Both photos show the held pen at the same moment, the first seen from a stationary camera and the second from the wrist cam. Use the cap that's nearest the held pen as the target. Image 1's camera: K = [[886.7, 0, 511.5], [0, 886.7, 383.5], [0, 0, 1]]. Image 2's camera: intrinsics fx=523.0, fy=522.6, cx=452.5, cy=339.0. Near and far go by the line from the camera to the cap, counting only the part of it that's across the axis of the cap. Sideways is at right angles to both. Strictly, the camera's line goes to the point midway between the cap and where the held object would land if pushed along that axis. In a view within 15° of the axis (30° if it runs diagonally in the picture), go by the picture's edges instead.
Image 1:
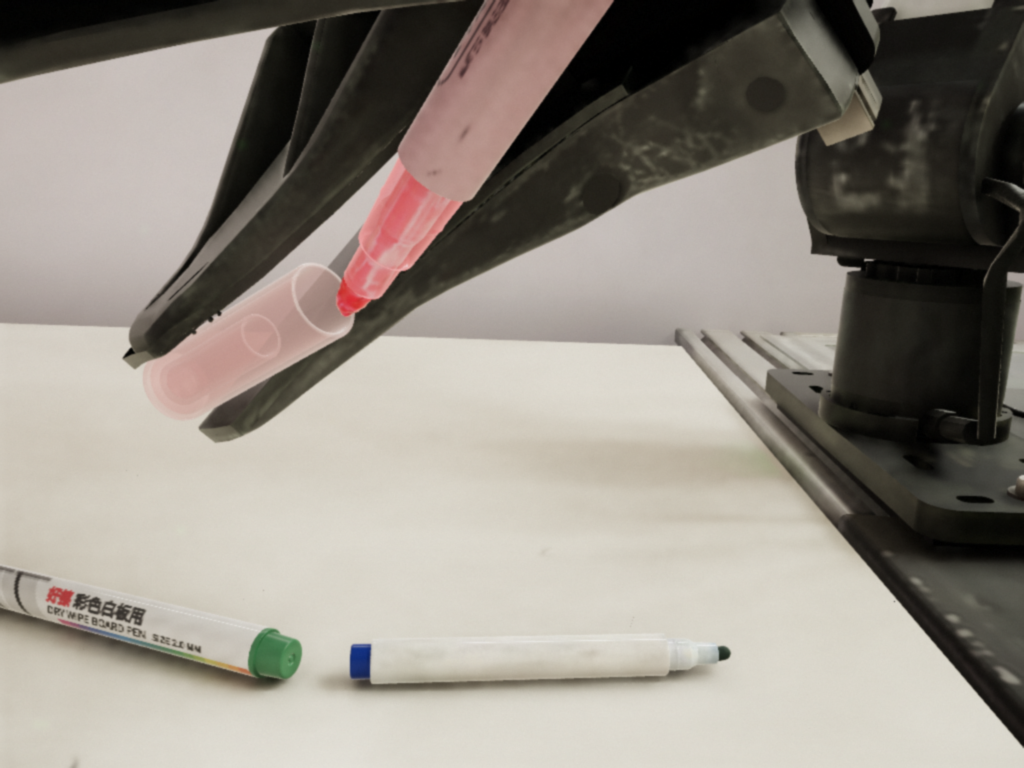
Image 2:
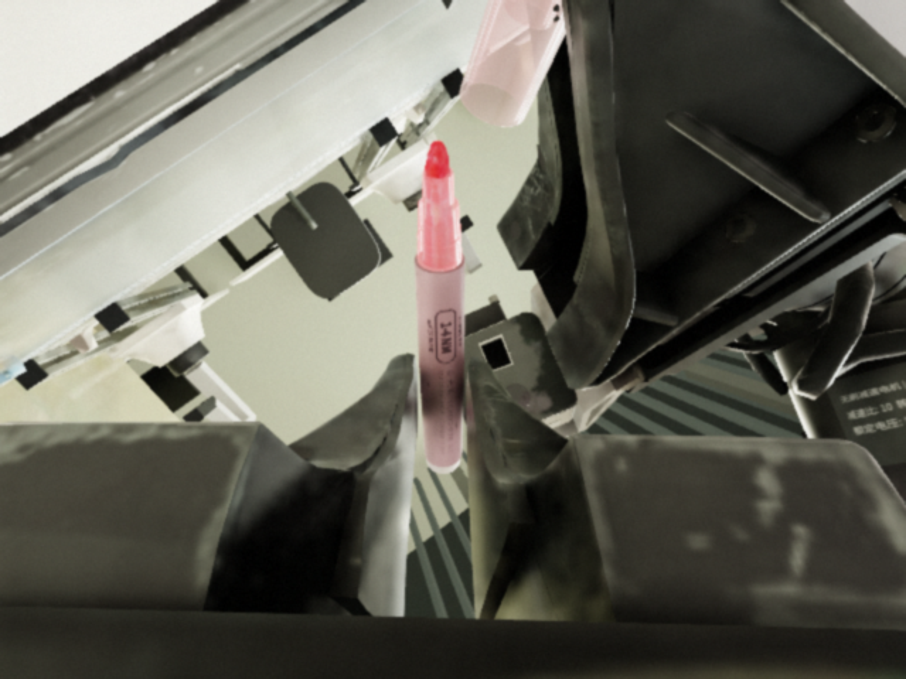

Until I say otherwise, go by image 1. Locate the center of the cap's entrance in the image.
(324, 299)
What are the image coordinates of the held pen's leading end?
(341, 312)
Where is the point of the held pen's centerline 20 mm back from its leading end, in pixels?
(410, 208)
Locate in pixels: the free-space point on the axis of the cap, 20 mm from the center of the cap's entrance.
(415, 246)
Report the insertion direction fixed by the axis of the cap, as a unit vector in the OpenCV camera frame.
[-0.77, 0.32, 0.55]
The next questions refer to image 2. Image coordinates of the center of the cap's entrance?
(493, 103)
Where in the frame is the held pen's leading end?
(438, 140)
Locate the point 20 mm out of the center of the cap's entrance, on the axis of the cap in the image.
(460, 186)
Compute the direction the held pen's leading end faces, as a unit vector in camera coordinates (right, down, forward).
[0.00, -0.73, -0.69]
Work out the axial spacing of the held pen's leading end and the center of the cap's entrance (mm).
8.5
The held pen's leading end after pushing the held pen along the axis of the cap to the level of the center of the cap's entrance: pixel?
(450, 100)
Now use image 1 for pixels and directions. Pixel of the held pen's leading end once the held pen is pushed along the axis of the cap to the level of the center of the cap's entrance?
(303, 334)
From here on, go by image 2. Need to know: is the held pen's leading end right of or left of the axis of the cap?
left
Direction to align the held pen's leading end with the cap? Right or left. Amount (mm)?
7.0 mm right
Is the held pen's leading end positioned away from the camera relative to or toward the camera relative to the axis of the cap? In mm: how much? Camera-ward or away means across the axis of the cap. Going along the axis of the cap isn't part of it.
4.3 mm toward
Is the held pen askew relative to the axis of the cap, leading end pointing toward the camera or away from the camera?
away
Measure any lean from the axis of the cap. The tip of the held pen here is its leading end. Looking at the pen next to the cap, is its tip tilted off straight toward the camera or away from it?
Its tip is tilted off away from the camera.
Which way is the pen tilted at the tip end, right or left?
Left
